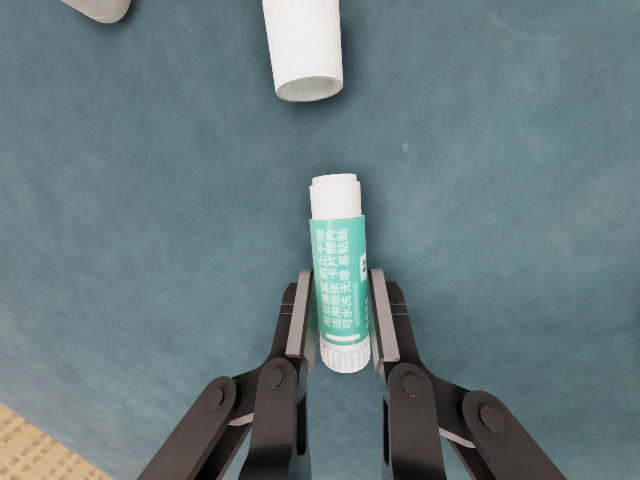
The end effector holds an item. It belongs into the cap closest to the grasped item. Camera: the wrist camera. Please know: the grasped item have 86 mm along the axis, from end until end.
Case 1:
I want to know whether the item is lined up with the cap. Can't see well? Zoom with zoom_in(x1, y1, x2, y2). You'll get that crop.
zoom_in(190, 40, 570, 420)
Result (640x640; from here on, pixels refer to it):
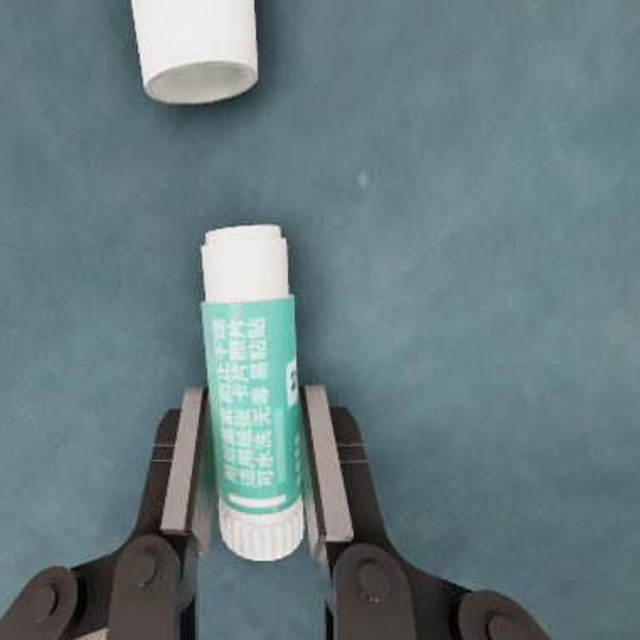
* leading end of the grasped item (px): [242, 230]
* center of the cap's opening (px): [201, 86]
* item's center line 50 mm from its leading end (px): [254, 416]
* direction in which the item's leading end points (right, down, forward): [-0.08, -0.98, -0.18]
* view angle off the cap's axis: 73°
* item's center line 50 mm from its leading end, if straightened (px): [255, 403]
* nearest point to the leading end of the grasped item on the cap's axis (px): [216, 233]
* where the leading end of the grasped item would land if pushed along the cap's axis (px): [231, 81]
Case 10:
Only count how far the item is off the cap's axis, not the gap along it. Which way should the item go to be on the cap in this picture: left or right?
left
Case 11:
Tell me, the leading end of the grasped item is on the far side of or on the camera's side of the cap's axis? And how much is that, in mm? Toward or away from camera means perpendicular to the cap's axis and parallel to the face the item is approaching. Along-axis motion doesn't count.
camera's side, 0.2 mm
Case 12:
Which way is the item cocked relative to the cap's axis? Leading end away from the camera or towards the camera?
away
